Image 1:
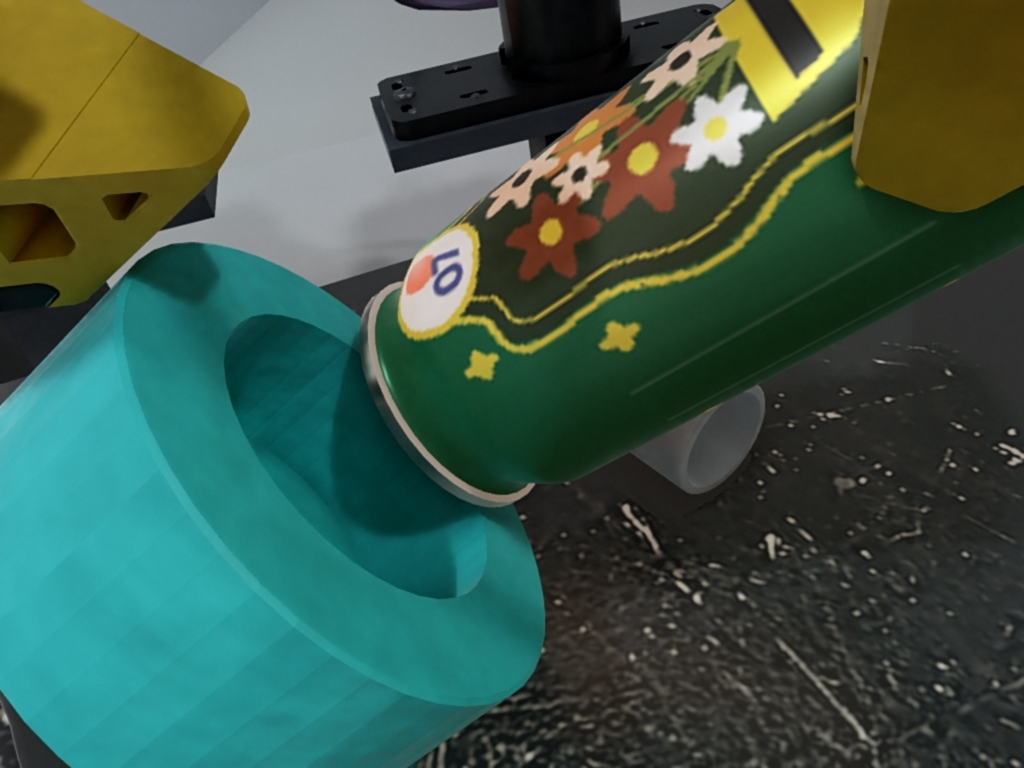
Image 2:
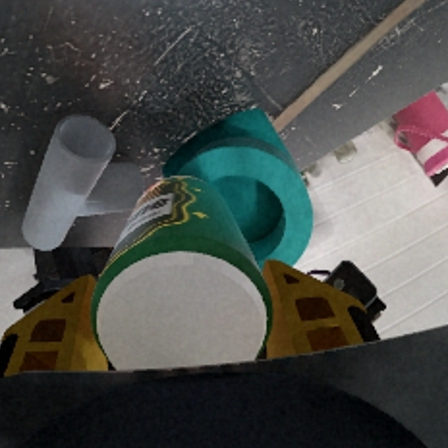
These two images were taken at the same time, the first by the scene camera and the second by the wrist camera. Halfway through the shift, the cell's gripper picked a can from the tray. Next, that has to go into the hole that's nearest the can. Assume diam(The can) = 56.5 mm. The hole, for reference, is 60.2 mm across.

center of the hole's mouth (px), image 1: (369, 447)
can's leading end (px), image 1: (453, 393)
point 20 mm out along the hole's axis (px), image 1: (452, 376)
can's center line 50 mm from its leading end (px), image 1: (648, 267)
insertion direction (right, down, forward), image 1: [-0.74, 0.62, 0.25]
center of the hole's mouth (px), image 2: (236, 222)
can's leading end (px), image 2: (181, 218)
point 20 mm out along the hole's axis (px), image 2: (233, 236)
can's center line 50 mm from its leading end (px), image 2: (181, 248)
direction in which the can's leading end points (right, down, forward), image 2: [-0.01, -0.36, 0.93]
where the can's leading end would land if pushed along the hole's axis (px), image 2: (184, 214)
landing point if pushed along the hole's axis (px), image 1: (429, 413)
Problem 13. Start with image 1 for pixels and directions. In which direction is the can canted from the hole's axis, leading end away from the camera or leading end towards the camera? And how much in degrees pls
away, 13°
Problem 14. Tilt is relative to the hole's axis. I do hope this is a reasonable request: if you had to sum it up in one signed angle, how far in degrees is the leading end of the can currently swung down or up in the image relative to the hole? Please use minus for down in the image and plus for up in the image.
+6°
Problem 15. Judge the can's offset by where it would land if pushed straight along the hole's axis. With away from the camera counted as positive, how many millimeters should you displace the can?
-33 mm
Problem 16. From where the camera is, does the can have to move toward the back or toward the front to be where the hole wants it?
front
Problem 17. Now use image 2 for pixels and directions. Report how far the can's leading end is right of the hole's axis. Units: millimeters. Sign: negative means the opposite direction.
-32
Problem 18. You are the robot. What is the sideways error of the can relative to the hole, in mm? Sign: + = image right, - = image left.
-32 mm
